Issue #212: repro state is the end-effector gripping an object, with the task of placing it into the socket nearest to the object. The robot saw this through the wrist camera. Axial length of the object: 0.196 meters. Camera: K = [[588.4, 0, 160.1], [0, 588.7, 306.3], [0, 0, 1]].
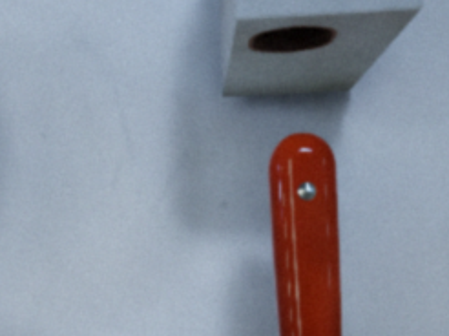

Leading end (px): (299, 133)
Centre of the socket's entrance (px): (291, 40)
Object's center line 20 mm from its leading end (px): (303, 207)
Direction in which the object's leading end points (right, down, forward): [-0.05, -1.00, -0.01]
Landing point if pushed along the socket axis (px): (297, 48)
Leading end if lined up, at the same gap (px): (293, 128)
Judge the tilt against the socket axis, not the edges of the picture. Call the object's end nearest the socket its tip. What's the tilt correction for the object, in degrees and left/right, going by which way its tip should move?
2° right
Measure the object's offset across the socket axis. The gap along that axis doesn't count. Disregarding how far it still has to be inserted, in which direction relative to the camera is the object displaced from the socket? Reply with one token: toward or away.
away
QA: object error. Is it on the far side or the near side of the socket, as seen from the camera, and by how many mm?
Far side, 6 mm
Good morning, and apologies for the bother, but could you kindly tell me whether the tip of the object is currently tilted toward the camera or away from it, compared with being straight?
Away
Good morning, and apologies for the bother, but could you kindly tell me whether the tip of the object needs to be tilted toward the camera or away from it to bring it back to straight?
Toward
